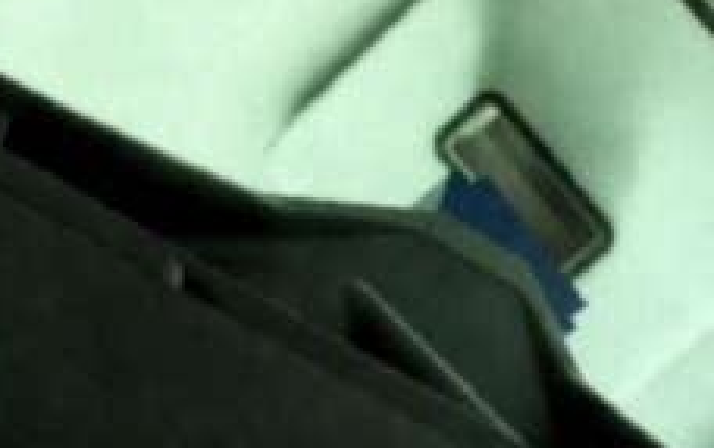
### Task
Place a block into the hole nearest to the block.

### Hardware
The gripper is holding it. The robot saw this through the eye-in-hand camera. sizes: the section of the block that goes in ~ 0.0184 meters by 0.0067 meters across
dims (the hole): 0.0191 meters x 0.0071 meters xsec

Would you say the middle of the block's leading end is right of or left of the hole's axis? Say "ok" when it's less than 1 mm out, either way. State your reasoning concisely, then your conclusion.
Leading end at (516, 256), hole at (522, 189)
Gap along the axis ≈ 8.9 mm
Pushed straight in, it lands at (543, 237)
Its miss has a component of 21.5 px right
Scale that way ≈ 8.14 px/mm
Offset = 21.5 / 8.14 = 2.6 mm
Answer: right
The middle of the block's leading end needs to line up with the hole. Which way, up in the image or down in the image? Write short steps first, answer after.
Leading end at (516, 256), hole at (522, 189)
Gap along the axis ≈ 8.9 mm
Pushed straight in, it lands at (543, 237)
Its miss has a component of 45.7 px down in the image
Scale that way ≈ 8.46 px/mm
Offset = 45.7 / 8.46 = 5.4 mm
Answer: up
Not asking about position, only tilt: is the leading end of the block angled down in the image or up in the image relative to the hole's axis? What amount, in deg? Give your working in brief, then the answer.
Leading end at (516, 256)
10 mm back along its center line: (482, 275)
If it were straight, that would be at (483, 280)
The difference has a component of 4.9 px up in the image
At about 9.14 px/mm, that's 4.9 / 9.14 = 0.5 mm
Its back end leans asin(0.5 / 10) = 3° that way, so its leading end points down in the image
Answer: down, 3 deg
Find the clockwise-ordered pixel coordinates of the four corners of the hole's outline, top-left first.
(449, 145), (489, 107), (596, 234), (554, 271)
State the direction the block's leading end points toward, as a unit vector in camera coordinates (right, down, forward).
[0.36, -0.04, 0.93]
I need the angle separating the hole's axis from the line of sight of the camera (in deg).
24 deg
